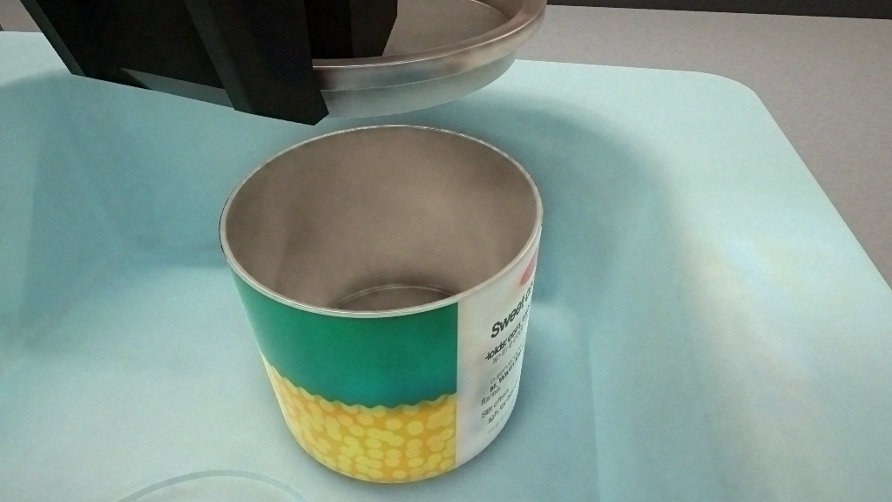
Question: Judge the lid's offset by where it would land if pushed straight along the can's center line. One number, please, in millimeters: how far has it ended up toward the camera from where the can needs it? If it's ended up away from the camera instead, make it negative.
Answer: -11.2 mm
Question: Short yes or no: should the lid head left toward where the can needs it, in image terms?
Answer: No
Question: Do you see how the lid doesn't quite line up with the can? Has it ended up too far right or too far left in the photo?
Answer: It's ended up too far left.
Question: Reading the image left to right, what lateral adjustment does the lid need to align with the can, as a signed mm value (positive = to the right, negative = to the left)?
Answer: +1.0 mm
